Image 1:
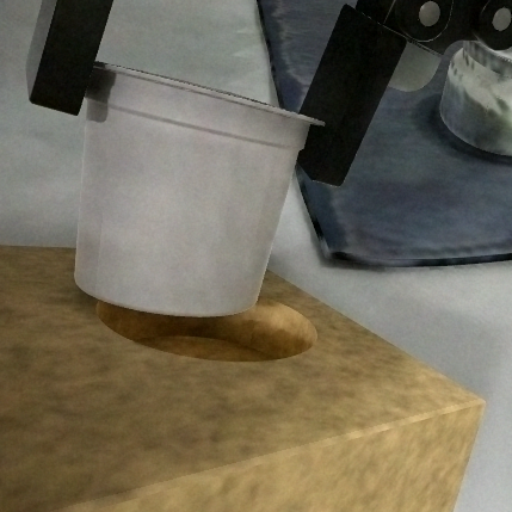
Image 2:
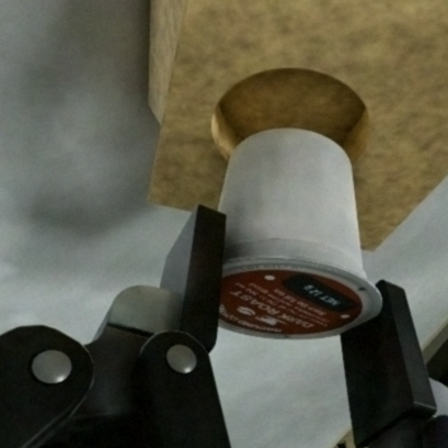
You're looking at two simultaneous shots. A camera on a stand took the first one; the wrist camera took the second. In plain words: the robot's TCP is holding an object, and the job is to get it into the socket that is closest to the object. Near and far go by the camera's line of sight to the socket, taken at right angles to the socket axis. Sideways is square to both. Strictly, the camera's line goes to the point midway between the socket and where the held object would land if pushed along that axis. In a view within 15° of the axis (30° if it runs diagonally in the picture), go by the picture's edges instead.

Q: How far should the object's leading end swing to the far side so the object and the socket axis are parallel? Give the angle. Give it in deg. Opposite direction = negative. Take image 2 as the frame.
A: +2

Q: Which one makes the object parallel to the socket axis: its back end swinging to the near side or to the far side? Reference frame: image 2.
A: Near side

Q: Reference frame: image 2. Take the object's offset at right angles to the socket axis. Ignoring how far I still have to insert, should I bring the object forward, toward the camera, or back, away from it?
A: I should bring it forward.

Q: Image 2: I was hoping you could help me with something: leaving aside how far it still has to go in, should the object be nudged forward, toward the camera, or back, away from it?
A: forward

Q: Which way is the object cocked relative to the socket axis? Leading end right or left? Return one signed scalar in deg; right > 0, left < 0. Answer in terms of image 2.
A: +1
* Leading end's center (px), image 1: (170, 290)
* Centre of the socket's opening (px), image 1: (214, 317)
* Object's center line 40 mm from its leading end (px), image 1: (203, 113)
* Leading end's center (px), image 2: (290, 169)
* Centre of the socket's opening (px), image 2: (290, 134)
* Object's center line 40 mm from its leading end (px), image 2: (282, 289)
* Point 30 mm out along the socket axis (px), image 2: (288, 221)
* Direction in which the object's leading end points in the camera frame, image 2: [0.05, -0.85, 0.52]
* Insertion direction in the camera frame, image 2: [0.03, -0.83, 0.55]
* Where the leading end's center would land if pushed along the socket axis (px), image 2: (290, 165)
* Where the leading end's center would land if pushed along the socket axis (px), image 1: (169, 297)
